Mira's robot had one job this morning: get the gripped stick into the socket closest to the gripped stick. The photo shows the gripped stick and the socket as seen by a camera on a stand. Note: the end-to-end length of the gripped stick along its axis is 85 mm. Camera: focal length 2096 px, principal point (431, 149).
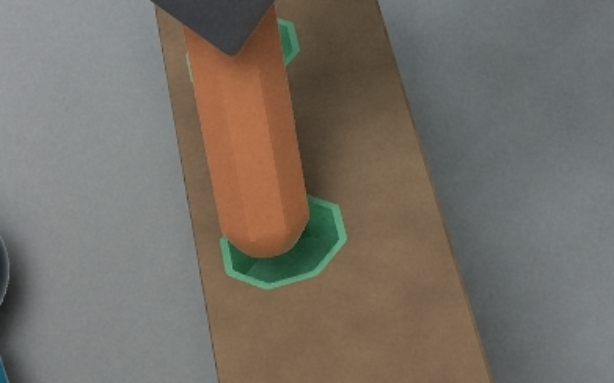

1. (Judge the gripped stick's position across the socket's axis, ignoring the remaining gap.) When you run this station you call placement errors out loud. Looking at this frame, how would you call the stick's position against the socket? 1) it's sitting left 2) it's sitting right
1
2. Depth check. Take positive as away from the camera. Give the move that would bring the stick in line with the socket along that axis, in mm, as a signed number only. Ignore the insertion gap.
+1.3
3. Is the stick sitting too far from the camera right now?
No
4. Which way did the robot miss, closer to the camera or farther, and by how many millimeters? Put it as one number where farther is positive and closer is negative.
-1.3 mm
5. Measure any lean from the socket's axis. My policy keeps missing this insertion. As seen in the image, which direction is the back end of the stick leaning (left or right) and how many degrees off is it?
Right, 8 degrees
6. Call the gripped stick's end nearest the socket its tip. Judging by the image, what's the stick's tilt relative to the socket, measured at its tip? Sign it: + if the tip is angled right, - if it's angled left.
-8°
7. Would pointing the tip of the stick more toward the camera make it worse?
Yes
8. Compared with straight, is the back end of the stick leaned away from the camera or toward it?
Away from the camera
